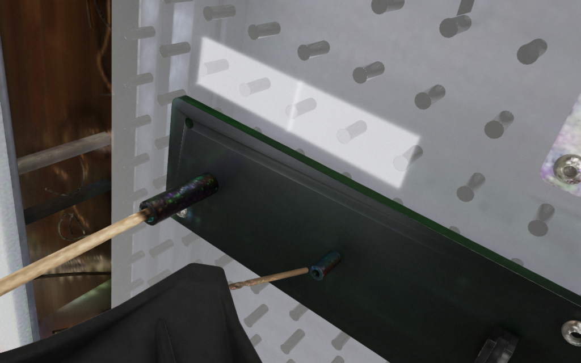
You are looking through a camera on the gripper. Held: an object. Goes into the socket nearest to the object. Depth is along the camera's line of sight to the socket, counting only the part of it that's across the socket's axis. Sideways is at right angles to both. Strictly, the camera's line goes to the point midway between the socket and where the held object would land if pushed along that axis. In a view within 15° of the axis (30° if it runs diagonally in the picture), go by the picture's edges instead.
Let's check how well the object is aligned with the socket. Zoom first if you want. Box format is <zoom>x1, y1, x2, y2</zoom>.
<zoom>240, 240, 340, 340</zoom>
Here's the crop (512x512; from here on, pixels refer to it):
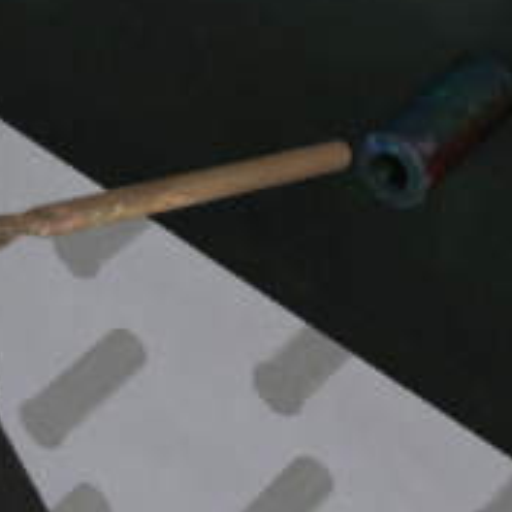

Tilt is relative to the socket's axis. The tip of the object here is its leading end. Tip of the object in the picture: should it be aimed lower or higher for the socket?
higher

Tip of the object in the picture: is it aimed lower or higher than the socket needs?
lower

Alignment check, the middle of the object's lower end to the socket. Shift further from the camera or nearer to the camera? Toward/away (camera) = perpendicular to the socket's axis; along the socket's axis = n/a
nearer

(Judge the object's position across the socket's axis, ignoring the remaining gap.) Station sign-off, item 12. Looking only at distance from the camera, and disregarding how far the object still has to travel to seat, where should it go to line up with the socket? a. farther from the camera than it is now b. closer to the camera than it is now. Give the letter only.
b

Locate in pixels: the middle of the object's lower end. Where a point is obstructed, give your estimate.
[342, 154]

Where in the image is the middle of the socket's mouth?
[389, 171]

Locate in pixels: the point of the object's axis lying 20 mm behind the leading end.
[148, 198]

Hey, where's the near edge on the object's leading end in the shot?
[350, 147]

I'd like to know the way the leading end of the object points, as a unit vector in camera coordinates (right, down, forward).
[0.72, -0.04, 0.69]

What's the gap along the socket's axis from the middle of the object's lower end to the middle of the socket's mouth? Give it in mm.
2 mm

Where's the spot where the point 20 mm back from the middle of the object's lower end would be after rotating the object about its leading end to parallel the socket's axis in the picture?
[189, 285]

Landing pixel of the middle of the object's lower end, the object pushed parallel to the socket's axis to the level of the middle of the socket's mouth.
[354, 143]
